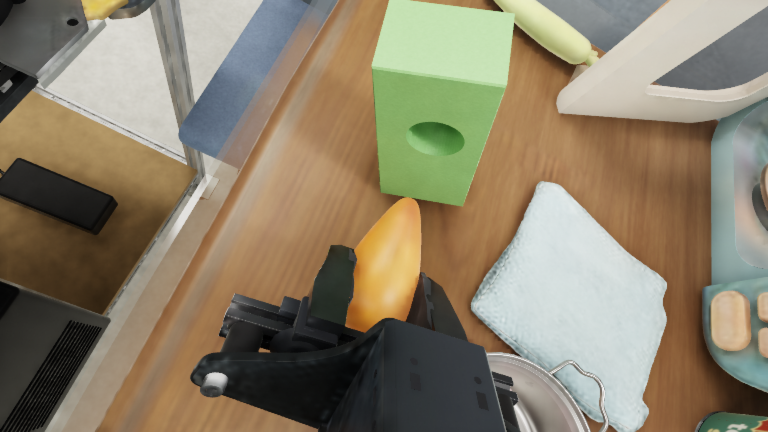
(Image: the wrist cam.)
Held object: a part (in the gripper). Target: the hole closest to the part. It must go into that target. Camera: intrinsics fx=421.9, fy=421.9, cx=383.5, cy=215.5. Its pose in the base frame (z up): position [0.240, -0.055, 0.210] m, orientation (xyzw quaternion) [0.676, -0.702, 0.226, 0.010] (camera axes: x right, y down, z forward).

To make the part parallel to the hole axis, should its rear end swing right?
Yes

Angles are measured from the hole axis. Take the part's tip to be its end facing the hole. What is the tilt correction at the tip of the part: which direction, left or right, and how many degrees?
Left, 10°

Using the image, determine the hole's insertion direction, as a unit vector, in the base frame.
[0.95, -0.30, 0.00]

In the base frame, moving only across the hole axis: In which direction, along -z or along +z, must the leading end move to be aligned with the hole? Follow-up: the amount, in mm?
+z, 9.3 mm

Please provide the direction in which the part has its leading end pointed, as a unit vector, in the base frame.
[0.89, -0.39, 0.23]

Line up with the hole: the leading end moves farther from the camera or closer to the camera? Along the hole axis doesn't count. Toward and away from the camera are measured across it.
Closer

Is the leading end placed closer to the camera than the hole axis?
No

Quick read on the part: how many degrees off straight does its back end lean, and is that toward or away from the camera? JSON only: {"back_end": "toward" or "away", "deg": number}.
{"back_end": "away", "deg": 11}

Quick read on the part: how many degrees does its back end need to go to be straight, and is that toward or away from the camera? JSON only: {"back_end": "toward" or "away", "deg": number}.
{"back_end": "toward", "deg": 11}

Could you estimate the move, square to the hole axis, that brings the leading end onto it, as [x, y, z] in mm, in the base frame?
[-0.7, -2.3, 9.3]

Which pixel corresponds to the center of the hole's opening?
[434, 139]

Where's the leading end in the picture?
[411, 198]

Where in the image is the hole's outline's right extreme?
[464, 144]

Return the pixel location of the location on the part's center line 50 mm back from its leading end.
[367, 311]

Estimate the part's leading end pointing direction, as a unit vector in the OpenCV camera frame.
[0.36, -0.92, 0.18]

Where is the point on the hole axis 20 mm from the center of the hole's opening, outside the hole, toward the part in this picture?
[427, 180]

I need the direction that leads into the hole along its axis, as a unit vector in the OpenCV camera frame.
[0.20, -0.90, 0.38]

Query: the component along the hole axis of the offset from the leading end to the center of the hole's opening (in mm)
25.1 mm

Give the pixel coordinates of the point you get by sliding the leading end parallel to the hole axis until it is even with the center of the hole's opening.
[421, 147]
